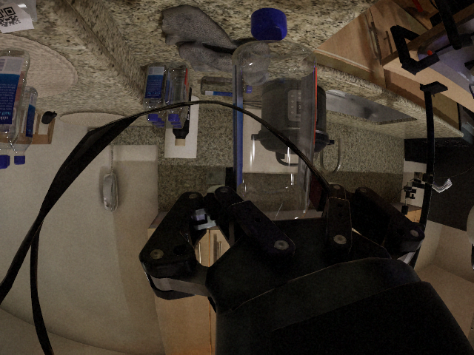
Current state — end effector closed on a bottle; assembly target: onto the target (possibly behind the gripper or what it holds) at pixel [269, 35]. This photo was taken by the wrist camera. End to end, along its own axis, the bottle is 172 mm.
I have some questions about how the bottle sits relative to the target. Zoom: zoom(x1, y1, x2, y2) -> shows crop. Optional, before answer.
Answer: zoom(180, 0, 380, 200)
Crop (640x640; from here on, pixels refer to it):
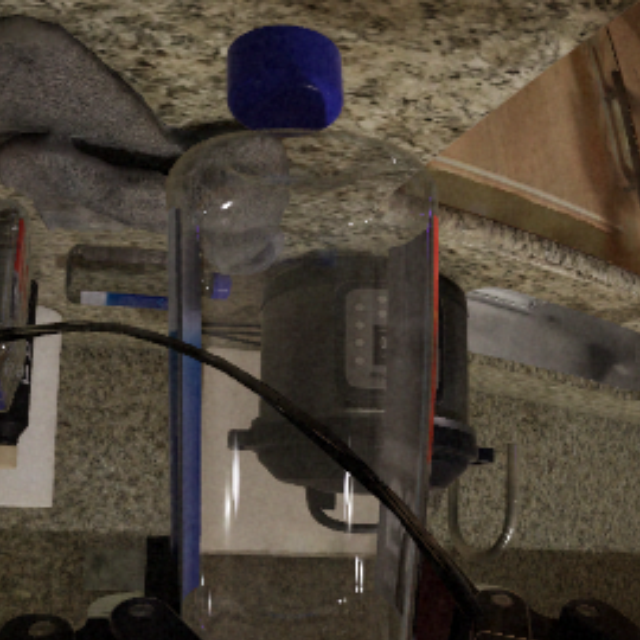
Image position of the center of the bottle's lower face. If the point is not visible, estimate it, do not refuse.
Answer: [298, 158]
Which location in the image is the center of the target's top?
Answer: [285, 114]
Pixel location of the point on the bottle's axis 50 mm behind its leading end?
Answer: [299, 355]
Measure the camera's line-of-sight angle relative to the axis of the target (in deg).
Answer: 55 deg
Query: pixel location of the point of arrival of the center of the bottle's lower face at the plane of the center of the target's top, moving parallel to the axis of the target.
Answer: [297, 99]
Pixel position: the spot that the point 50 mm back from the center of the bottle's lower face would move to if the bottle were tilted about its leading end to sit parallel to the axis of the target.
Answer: [298, 349]
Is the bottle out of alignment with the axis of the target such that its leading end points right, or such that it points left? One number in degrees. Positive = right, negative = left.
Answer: 0
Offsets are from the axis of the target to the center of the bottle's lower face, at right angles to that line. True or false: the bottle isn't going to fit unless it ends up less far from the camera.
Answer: False
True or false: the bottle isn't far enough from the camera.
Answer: True
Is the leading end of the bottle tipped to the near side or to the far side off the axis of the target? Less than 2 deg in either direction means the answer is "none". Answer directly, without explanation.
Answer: Near side
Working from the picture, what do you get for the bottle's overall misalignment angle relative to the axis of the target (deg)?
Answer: 14 deg
